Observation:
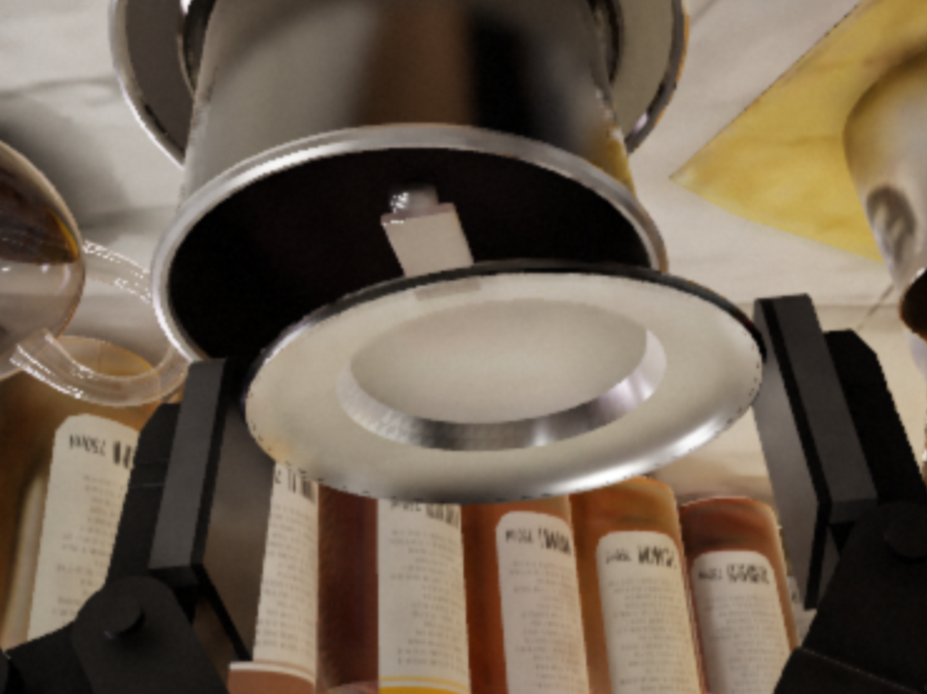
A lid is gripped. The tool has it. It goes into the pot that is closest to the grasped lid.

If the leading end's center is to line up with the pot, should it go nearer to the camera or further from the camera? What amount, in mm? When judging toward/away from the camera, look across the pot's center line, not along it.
0.9 mm further

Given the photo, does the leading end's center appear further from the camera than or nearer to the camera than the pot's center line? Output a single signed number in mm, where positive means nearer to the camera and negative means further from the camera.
0.9

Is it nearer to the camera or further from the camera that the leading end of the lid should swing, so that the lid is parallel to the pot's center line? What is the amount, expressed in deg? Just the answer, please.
3 degrees further

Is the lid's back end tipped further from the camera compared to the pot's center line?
yes

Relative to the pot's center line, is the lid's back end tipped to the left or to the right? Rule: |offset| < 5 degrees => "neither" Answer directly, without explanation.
neither

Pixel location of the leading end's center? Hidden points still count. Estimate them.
(497, 348)

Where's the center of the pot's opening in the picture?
(413, 310)

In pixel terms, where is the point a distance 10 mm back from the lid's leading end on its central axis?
(503, 411)

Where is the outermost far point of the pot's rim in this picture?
(425, 421)

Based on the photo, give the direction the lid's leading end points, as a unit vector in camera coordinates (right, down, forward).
[-0.07, -0.89, 0.45]

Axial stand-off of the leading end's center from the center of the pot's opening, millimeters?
8.0 mm

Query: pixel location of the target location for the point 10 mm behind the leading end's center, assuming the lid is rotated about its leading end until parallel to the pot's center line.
(502, 410)

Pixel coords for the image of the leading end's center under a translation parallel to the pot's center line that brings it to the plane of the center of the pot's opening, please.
(494, 301)
